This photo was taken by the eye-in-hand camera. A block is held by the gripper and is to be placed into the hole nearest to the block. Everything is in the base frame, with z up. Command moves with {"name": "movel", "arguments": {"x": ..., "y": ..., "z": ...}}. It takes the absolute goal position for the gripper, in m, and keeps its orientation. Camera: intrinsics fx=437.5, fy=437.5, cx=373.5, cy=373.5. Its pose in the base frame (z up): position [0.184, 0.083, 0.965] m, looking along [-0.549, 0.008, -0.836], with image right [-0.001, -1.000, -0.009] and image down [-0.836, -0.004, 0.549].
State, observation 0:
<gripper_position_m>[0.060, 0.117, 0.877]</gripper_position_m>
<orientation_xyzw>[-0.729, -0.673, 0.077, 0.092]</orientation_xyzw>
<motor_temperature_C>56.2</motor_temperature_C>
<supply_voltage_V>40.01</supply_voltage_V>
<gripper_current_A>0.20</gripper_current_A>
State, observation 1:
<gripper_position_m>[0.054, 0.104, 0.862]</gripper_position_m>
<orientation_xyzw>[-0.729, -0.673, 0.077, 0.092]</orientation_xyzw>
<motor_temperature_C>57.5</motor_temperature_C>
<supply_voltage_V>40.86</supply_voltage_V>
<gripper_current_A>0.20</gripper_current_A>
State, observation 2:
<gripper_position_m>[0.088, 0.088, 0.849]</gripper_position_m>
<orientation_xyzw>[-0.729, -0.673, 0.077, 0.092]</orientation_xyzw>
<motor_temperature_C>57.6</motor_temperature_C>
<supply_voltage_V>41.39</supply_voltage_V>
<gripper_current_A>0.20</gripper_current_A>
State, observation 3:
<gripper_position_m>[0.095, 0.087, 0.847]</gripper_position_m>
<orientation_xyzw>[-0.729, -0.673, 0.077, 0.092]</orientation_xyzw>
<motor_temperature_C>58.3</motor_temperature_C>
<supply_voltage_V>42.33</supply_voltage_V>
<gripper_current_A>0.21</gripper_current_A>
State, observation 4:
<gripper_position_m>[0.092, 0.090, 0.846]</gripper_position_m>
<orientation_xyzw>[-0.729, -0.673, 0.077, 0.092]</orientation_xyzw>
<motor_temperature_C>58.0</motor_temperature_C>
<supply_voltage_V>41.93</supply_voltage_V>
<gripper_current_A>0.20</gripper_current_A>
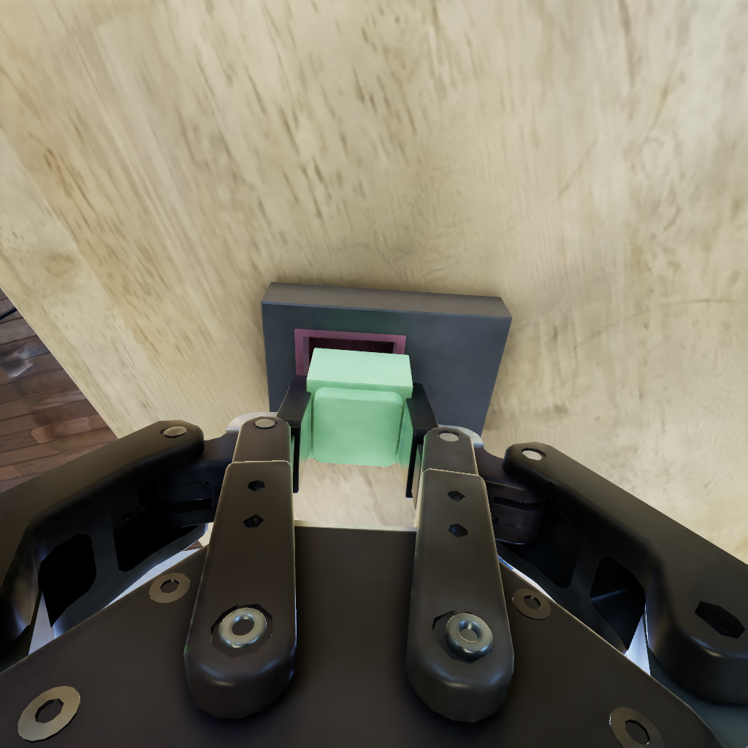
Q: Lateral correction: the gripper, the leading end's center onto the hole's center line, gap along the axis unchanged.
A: {"name": "movel", "arguments": {"x": 0.092, "y": 0.094, "z": 0.846}}
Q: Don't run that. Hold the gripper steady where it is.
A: {"name": "movel", "arguments": {"x": 0.092, "y": 0.090, "z": 0.846}}
